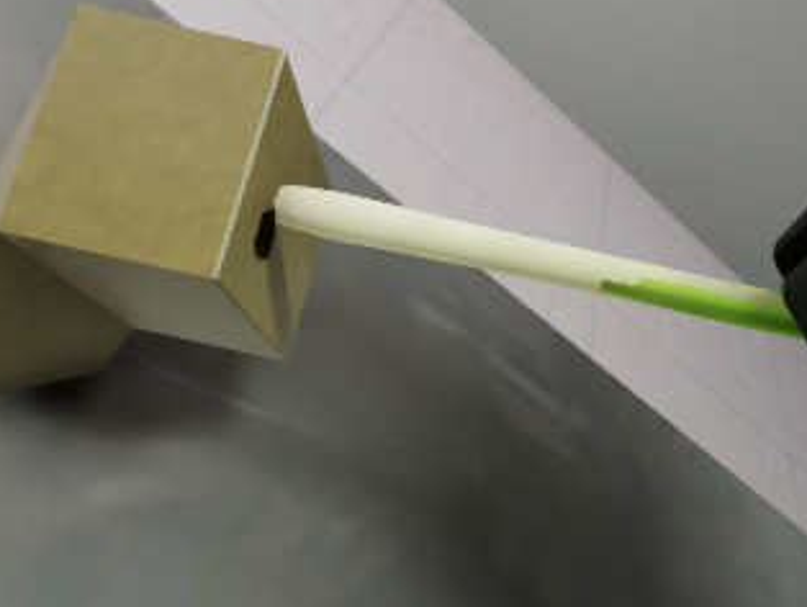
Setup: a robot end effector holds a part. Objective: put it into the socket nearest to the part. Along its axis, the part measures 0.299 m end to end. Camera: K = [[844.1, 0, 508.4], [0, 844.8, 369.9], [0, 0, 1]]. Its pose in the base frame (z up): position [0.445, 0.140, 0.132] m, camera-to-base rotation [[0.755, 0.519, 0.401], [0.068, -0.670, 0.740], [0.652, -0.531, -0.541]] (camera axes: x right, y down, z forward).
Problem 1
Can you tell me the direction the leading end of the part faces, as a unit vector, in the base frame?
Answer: [-0.85, 0.08, -0.52]

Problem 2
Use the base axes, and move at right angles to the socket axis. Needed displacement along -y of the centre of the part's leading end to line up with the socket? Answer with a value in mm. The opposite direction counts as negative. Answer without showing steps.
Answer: 0.9

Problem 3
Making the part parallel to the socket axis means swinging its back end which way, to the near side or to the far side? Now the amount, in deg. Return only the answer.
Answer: Far side, 1°

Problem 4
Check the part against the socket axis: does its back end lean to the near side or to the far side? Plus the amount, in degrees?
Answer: Near side, 1°

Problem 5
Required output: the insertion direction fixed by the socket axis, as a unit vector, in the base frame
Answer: [-0.85, 0.07, -0.51]

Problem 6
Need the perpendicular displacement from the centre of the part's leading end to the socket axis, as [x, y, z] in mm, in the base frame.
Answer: [2.8, -0.9, -4.7]
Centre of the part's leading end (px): (273,202)
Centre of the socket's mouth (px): (265,237)
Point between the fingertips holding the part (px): (795,307)
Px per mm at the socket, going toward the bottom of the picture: 7.1
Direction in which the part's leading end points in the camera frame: [-0.98, -0.21, 0.00]
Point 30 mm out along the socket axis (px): (473,283)
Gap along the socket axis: 1.0 mm
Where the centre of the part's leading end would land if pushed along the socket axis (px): (266,200)
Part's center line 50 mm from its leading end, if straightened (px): (629,281)
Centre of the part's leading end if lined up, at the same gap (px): (272,238)
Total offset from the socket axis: 5.6 mm
